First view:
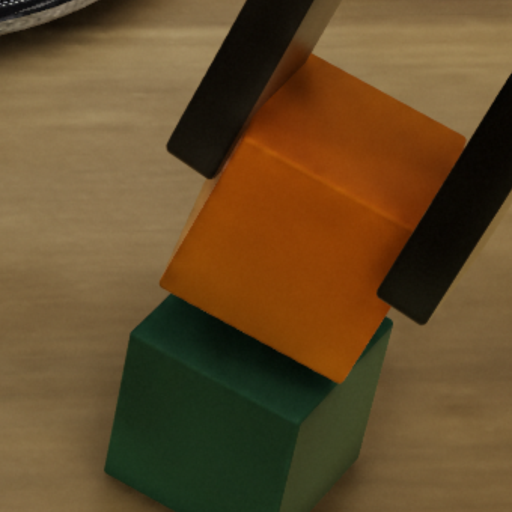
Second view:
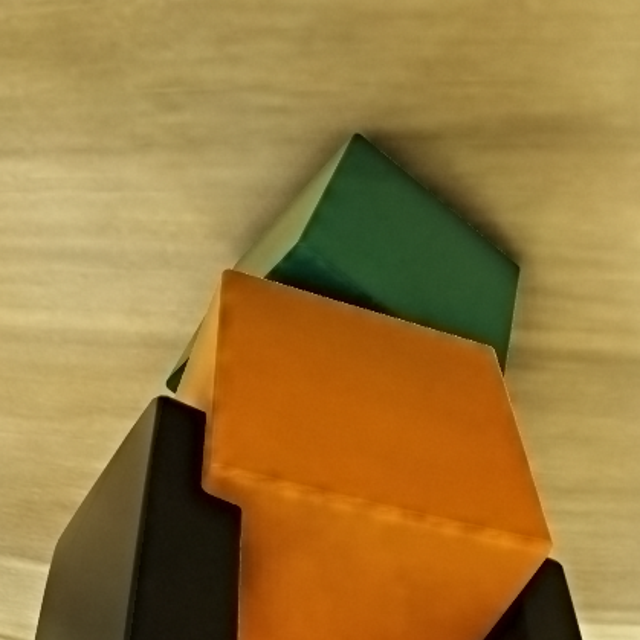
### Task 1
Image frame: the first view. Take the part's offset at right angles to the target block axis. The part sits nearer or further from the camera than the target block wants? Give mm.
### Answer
Further, 2.2 mm.

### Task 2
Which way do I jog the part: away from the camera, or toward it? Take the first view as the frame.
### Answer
toward

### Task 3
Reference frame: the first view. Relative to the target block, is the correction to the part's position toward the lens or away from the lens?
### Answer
Toward the lens

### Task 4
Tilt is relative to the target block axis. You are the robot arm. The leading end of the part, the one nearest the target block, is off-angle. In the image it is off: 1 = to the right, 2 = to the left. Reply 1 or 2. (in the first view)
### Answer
2

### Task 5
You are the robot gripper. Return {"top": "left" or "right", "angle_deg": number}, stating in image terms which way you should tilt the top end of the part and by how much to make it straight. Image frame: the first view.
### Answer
{"top": "left", "angle_deg": 15}

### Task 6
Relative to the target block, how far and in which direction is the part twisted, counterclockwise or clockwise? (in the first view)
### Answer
It's twisted 16° counterclockwise.

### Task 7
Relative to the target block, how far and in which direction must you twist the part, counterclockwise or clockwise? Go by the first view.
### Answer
Twist it 16° clockwise.

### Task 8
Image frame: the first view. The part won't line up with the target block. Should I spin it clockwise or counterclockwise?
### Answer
Spin it 16° clockwise.

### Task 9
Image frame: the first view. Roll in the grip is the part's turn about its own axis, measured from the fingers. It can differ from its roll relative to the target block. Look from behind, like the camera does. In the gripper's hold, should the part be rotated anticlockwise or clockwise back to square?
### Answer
It should be rotated clockwise by 11 degrees.

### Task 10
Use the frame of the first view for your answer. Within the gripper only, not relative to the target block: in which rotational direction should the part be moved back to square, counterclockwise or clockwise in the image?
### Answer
Clockwise

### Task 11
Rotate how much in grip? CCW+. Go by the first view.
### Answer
-11°

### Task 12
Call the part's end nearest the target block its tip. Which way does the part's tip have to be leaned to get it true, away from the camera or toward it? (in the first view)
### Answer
Away

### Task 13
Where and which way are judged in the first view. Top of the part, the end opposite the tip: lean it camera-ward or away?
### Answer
Camera-ward

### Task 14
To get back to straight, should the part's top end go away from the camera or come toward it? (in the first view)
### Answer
Toward
